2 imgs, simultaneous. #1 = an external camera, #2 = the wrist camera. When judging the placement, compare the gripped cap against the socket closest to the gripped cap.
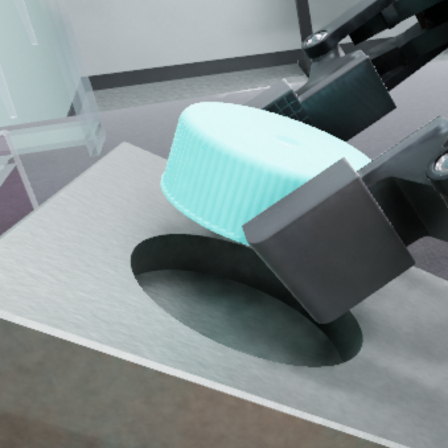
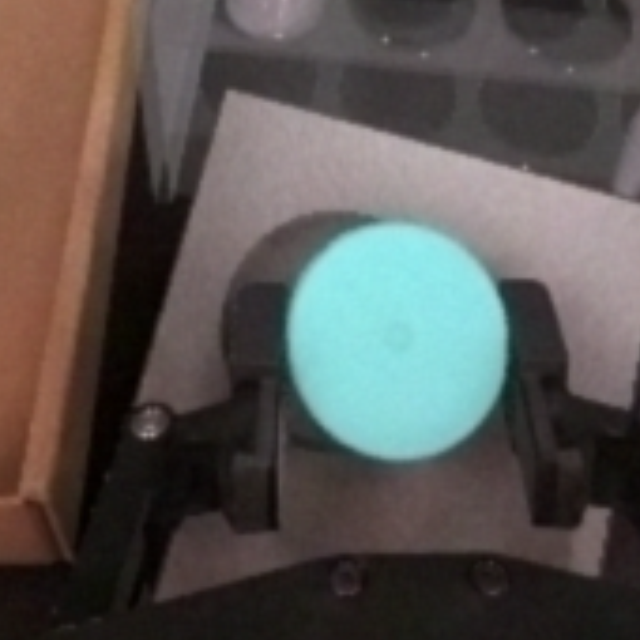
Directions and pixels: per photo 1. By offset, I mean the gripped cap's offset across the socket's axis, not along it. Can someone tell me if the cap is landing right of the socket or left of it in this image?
It's landing left of it.
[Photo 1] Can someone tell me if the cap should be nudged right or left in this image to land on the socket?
It should be nudged right.
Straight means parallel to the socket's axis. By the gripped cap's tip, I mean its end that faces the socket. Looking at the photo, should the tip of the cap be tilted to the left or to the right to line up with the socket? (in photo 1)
To the left.
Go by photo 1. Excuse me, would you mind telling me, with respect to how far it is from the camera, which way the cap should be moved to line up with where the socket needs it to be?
Nearer the camera
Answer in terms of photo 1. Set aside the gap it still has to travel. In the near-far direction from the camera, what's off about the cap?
It's too far from the camera.
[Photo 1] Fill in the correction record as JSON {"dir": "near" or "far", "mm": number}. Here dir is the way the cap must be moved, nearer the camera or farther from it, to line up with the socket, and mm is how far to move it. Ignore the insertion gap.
{"dir": "near", "mm": 8}
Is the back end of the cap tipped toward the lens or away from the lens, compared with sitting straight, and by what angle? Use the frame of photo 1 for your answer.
Toward the lens, 4°
